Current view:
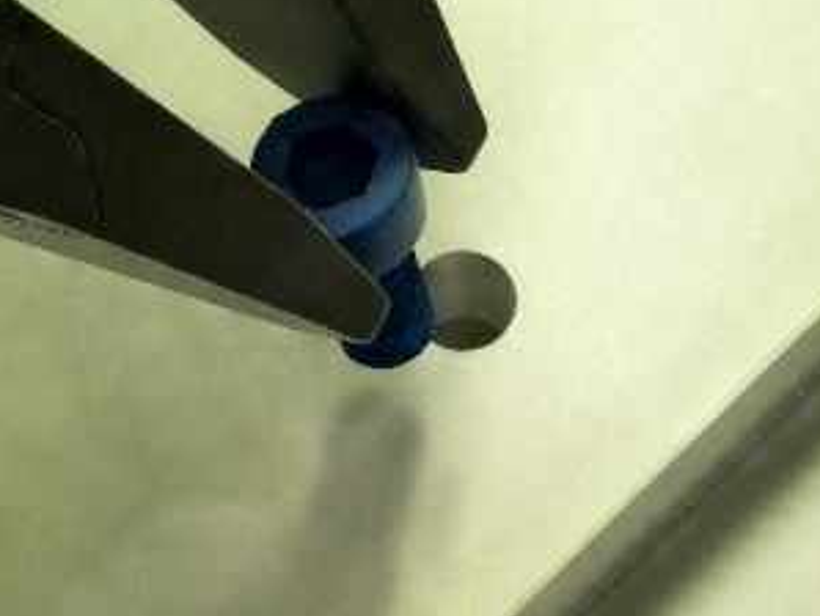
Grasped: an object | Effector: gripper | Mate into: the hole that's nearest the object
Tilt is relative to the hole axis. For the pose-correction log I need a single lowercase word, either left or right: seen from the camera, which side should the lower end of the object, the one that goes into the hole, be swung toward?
left
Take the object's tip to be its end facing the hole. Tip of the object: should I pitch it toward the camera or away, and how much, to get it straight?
Away, 4°
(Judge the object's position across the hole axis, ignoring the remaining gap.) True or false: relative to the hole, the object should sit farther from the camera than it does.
True
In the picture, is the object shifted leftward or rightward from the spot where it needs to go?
It's shifted leftward.
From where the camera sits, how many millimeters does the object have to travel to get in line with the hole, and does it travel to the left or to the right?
6.4 mm, to the right
